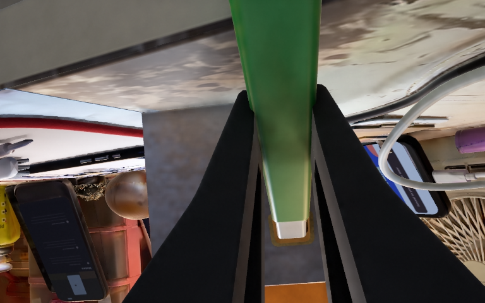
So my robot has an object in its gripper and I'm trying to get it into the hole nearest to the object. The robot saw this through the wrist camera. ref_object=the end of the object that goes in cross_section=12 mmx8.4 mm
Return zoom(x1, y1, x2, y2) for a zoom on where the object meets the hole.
zoom(220, 133, 390, 303)
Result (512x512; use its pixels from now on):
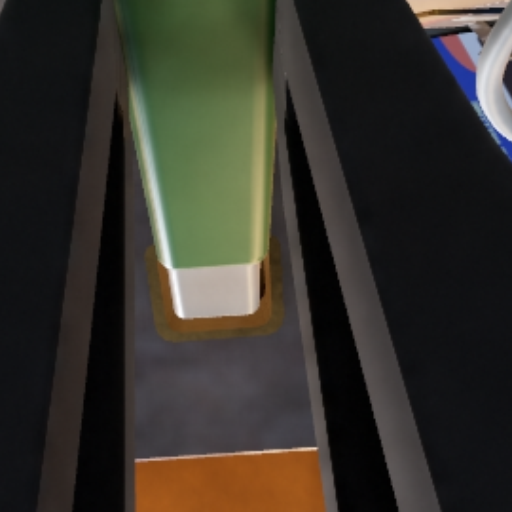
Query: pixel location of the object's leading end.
[215, 290]
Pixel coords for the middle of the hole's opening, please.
[216, 288]
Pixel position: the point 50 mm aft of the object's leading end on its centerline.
[199, 76]
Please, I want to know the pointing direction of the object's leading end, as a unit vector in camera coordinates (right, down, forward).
[0.12, 0.50, 0.86]
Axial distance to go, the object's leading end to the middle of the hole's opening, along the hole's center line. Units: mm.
Hard to tell from nearly end-on: roughly 0 to 7 mm. A side view would help.
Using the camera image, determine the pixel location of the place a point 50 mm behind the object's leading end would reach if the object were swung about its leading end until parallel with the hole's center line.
[209, 356]
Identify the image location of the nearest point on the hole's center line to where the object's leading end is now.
[215, 291]
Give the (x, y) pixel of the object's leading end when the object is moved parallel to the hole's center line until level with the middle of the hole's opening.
[215, 288]
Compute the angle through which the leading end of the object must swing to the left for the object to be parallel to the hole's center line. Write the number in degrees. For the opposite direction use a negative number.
1
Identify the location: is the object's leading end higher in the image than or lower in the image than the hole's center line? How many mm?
0 mm
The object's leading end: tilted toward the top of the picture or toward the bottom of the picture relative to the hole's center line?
down
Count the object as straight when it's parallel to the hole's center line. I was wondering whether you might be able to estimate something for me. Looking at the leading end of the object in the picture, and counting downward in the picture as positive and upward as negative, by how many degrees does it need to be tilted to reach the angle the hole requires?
-26°
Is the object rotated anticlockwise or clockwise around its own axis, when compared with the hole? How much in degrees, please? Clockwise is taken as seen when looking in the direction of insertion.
clockwise, 1°
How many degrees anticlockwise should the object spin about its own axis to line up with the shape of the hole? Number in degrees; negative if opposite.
1
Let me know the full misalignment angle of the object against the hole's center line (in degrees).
26°
